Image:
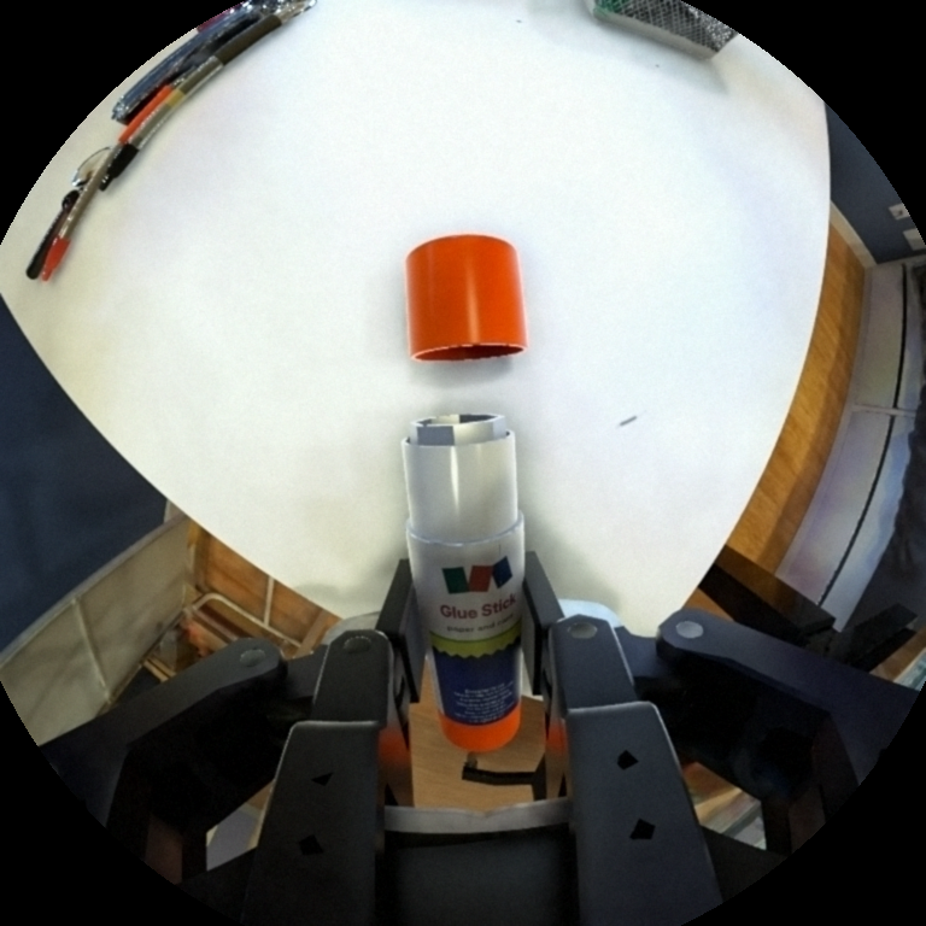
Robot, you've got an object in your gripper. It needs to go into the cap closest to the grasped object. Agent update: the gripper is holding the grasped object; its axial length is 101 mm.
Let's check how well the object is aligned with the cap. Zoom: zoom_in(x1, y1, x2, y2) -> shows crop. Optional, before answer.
zoom_in(260, 320, 740, 800)
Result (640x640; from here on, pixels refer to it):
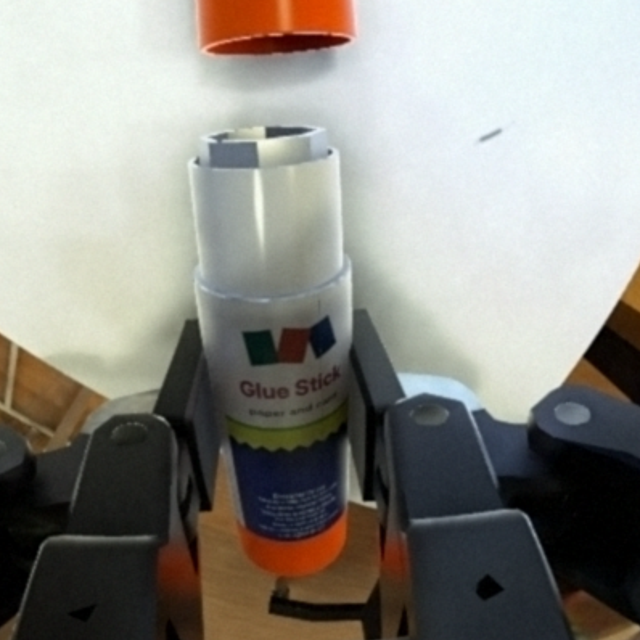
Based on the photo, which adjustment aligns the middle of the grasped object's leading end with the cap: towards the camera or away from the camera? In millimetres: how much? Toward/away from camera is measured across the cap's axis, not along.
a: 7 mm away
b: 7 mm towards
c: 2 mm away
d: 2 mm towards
a
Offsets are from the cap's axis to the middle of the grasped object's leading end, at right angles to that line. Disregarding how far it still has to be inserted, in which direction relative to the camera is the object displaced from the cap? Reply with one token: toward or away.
toward
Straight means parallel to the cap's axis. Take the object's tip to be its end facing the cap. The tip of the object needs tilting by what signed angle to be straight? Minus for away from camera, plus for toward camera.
-3°
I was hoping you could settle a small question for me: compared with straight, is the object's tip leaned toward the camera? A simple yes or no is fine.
Yes
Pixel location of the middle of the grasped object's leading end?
(261, 133)
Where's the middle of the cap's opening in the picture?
(278, 45)
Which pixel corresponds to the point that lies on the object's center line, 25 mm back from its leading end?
(272, 276)
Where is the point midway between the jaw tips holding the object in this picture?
(279, 352)
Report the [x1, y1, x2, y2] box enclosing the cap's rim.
[205, 33, 352, 55]
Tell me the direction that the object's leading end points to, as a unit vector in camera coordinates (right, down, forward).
[-0.07, -0.97, -0.23]
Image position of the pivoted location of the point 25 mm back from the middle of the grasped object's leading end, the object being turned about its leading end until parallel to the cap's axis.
(272, 279)
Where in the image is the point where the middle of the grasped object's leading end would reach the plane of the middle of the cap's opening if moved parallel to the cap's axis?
(254, 41)
